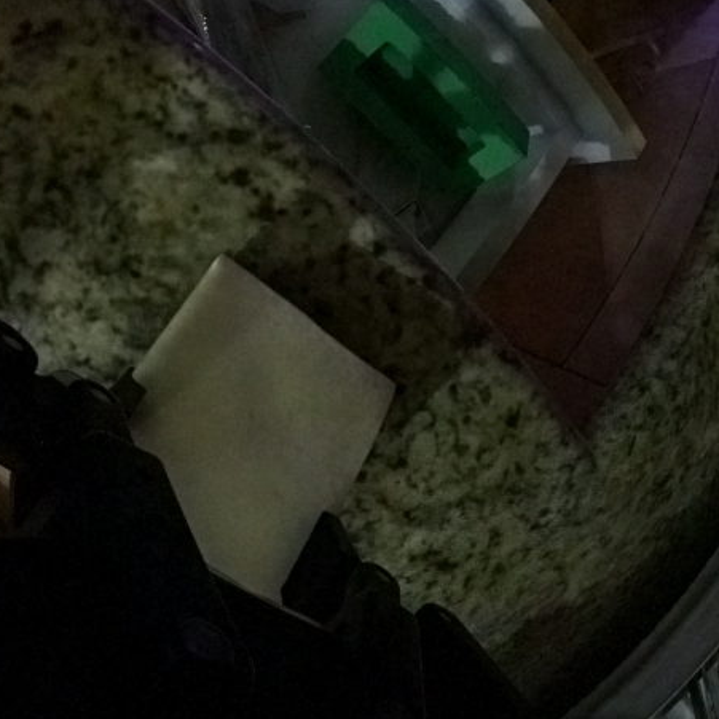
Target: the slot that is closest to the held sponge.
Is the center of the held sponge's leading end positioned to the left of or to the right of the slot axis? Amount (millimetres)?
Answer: left, 0.1 mm
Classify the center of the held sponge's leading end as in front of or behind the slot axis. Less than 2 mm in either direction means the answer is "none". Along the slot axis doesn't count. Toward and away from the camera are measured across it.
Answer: behind
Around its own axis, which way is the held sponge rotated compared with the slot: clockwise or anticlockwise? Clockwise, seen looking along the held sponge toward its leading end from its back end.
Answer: anticlockwise
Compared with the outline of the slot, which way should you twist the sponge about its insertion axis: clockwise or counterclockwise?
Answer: Twist it clockwise.
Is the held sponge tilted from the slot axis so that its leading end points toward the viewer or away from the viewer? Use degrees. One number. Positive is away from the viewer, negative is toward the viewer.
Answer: 1
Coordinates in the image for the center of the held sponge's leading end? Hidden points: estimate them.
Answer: (299, 331)
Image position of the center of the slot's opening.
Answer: (421, 107)
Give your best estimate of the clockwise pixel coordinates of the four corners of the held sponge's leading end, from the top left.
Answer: (222, 250), (400, 382), (361, 397), (201, 281)
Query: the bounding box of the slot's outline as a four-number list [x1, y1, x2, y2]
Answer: [352, 38, 488, 170]
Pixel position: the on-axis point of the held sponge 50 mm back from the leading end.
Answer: (220, 464)
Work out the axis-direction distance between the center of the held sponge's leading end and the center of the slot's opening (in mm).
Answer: 150.1 mm
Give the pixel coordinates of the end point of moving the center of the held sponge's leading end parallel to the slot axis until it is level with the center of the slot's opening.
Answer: (418, 112)
